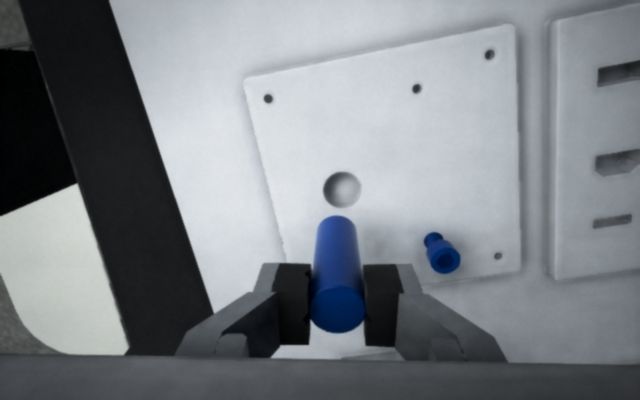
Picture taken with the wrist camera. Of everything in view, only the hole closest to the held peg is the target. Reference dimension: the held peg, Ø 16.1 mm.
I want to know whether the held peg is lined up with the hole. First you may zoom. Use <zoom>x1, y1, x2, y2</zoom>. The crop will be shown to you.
<zoom>240, 150, 430, 340</zoom>
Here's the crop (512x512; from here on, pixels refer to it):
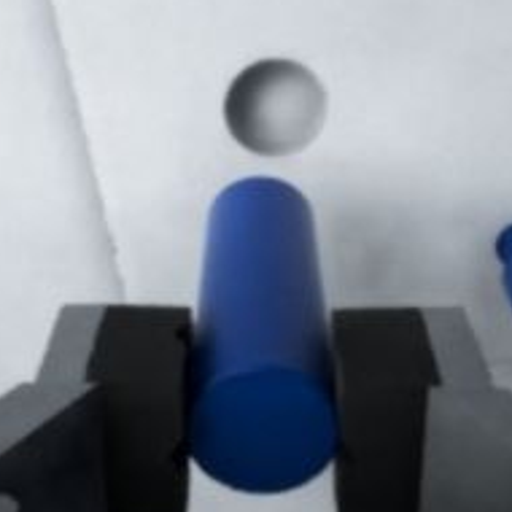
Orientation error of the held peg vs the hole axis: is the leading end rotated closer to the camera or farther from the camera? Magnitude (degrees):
Closer, 1 degree
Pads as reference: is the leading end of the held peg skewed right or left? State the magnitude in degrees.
0 degrees
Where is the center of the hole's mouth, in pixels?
(276, 109)
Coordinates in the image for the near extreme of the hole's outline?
(274, 59)
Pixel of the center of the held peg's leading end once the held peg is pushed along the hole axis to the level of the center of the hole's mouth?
(259, 168)
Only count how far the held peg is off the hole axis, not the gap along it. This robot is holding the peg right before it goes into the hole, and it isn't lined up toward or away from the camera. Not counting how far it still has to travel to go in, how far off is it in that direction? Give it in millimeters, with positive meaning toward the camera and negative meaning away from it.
-10.4 mm
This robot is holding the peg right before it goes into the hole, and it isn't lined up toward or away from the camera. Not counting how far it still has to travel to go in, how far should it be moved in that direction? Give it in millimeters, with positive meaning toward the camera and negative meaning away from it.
+10.4 mm
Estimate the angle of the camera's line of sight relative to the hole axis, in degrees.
18 degrees
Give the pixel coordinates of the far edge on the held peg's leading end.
(262, 273)
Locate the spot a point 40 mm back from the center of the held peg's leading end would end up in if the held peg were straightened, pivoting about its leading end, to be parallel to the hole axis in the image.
(263, 374)
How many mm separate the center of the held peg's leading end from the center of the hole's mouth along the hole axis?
23.6 mm
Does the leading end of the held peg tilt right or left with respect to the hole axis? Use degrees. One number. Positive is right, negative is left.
0
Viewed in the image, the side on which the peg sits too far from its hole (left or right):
Left
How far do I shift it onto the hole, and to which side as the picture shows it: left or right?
3.2 mm to the right
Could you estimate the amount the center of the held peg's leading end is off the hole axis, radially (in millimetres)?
10.9 mm
